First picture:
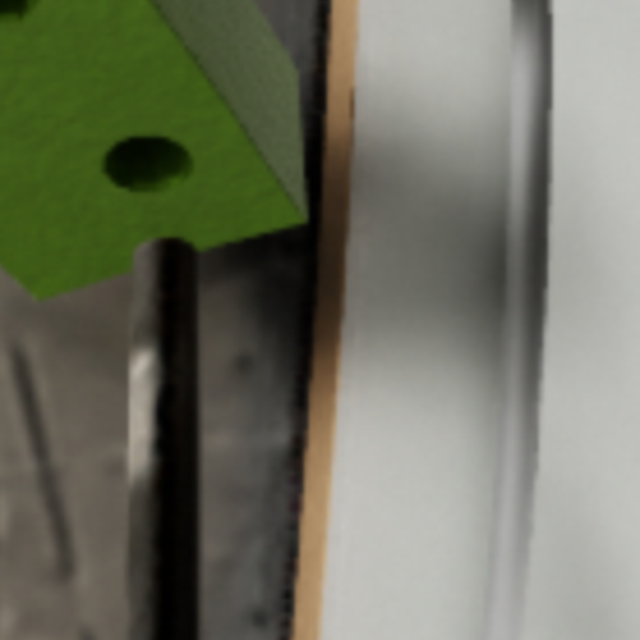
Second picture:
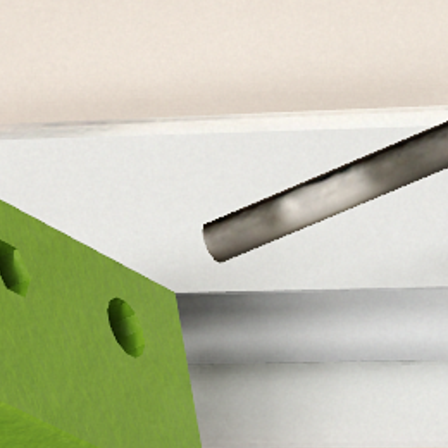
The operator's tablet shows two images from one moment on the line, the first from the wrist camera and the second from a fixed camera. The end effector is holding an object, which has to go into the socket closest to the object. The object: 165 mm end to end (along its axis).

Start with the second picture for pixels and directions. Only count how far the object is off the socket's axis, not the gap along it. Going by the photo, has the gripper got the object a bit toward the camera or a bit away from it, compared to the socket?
A bit toward the camera, 1 mm.
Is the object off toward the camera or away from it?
toward
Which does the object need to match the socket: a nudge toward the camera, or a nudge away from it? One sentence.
It needs a nudge away from the camera.
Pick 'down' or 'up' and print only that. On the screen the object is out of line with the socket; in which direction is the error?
up
